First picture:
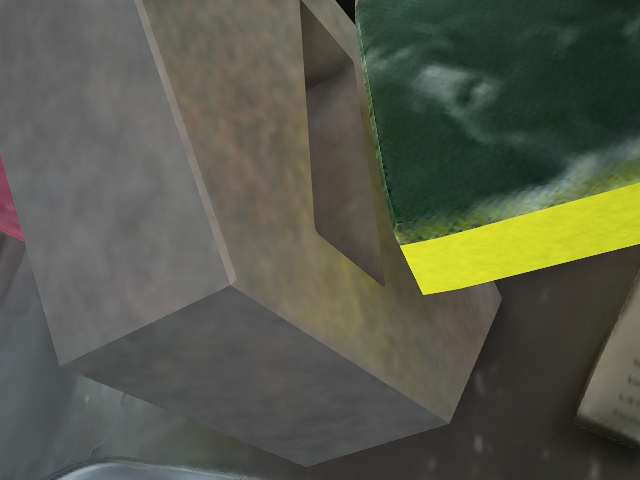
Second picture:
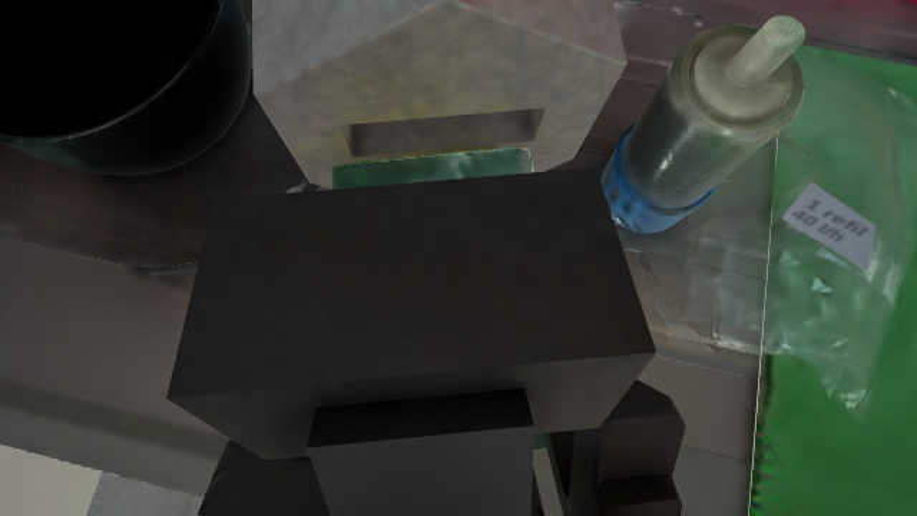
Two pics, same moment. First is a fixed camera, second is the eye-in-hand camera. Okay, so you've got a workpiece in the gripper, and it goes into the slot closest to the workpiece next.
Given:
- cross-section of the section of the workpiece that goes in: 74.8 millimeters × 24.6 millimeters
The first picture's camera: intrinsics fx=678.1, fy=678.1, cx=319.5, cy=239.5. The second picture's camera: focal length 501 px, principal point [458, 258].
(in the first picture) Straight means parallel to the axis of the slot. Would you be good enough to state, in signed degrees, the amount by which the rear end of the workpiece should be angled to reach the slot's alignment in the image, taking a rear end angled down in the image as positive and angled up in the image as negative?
-11°
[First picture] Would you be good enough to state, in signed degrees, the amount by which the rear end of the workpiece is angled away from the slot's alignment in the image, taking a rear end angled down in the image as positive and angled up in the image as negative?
+11°
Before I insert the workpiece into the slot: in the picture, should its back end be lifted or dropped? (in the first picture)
Lifted
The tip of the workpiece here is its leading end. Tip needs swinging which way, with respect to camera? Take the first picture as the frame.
Away from the camera.
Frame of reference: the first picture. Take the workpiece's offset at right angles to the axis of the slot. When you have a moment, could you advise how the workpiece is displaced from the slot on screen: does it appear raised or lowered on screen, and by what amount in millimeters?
Lowered, 5.7 mm
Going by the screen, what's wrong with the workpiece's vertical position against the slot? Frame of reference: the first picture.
It's low
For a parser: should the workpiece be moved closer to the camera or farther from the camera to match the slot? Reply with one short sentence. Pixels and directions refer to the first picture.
It should be moved farther from the camera.
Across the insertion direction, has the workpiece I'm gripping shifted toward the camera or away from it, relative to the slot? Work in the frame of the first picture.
It has shifted toward the camera.
